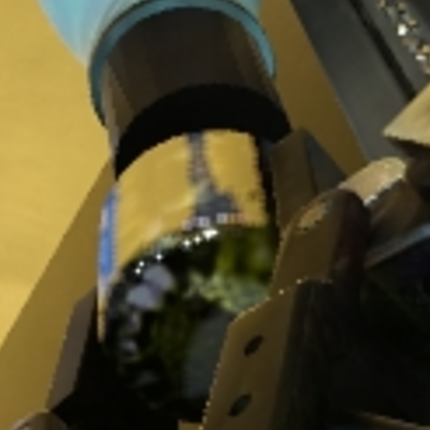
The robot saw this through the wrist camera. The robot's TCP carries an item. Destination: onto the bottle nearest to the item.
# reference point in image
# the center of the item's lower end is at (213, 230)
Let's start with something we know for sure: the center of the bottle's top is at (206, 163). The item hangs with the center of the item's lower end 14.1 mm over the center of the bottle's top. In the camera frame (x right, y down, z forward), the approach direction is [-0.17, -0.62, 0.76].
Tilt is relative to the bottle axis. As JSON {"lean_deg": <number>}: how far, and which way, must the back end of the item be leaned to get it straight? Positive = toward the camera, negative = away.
{"lean_deg": -7}
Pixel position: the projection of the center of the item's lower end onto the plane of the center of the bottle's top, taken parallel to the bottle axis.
(200, 182)
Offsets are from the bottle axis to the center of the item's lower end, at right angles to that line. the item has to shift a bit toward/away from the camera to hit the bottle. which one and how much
toward, 3.8 mm
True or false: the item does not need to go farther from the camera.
True
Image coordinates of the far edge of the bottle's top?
(225, 232)
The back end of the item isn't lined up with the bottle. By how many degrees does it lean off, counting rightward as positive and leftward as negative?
-4°
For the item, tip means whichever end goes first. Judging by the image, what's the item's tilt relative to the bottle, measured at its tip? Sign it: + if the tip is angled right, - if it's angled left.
4°
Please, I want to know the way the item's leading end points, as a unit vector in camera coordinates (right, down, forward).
[-0.07, -0.54, 0.84]
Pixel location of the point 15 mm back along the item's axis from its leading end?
(220, 279)
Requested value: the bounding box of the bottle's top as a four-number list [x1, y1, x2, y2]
[112, 82, 297, 236]
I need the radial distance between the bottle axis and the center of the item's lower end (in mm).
4.3
